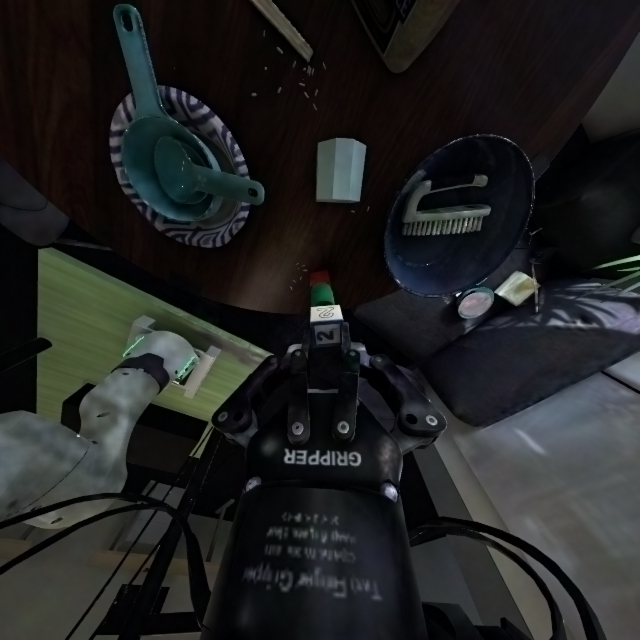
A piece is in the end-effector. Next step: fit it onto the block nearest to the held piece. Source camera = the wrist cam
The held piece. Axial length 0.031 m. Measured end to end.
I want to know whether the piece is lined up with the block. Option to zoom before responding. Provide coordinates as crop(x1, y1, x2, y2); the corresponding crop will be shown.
crop(280, 260, 380, 360)
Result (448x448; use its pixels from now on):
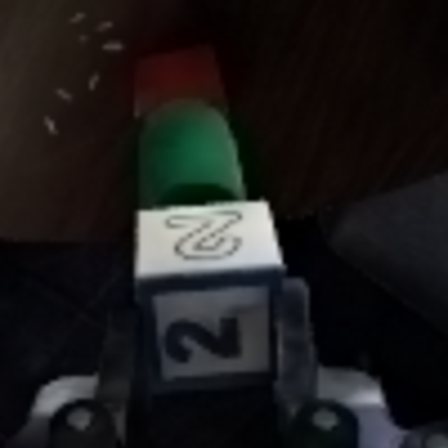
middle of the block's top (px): (196, 232)
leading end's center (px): (206, 260)
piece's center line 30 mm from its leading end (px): (213, 331)
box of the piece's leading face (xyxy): [137, 198, 271, 316]
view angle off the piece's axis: 31°
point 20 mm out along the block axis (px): (200, 271)
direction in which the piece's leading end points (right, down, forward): [-0.02, -0.51, 0.86]
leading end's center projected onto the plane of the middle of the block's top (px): (203, 237)
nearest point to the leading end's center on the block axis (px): (198, 255)

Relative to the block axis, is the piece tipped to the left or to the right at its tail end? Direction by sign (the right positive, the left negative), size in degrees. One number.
-1

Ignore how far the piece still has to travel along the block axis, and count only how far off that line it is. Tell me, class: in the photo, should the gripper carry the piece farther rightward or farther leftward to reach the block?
It should carry it farther leftward.

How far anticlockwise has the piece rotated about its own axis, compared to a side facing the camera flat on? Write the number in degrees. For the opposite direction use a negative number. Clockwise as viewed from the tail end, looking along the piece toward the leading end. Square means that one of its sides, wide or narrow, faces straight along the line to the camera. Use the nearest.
-1
